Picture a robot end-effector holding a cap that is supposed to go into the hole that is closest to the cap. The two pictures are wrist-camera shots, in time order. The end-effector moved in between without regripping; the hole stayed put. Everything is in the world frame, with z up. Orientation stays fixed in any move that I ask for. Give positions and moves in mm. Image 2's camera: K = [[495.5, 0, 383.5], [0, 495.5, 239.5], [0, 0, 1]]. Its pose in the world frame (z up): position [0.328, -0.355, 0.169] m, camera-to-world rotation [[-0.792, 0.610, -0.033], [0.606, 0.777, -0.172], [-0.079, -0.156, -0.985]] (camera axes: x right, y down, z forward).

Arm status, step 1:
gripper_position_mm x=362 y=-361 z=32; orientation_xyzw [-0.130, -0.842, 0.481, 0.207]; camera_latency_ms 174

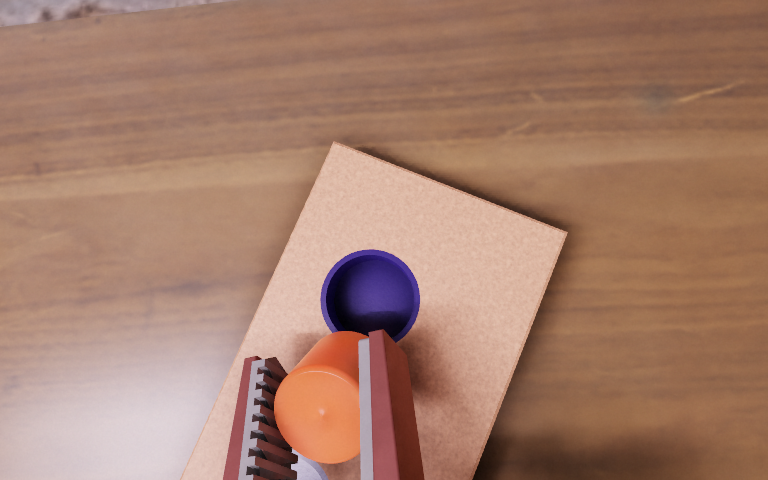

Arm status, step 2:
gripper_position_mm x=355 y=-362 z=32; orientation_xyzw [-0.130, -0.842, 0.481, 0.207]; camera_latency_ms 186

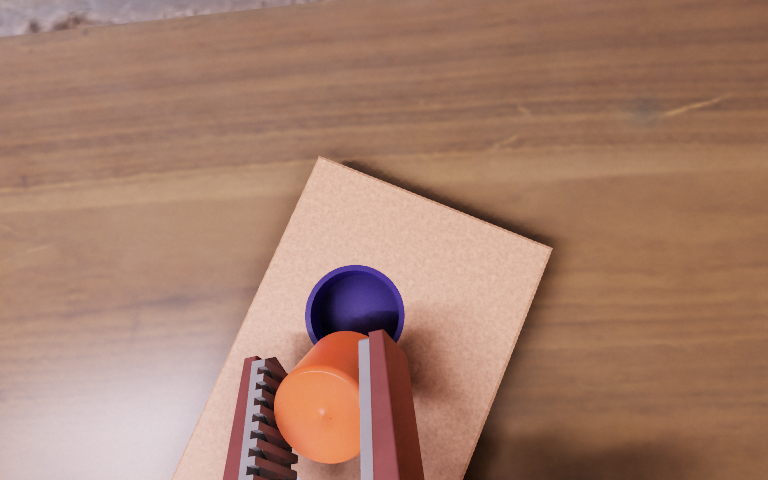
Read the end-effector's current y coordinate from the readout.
-362
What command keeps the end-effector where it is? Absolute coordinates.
x=355 y=-362 z=32
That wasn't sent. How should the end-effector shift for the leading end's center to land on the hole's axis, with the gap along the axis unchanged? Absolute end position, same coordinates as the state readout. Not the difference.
x=344 y=-376 z=32
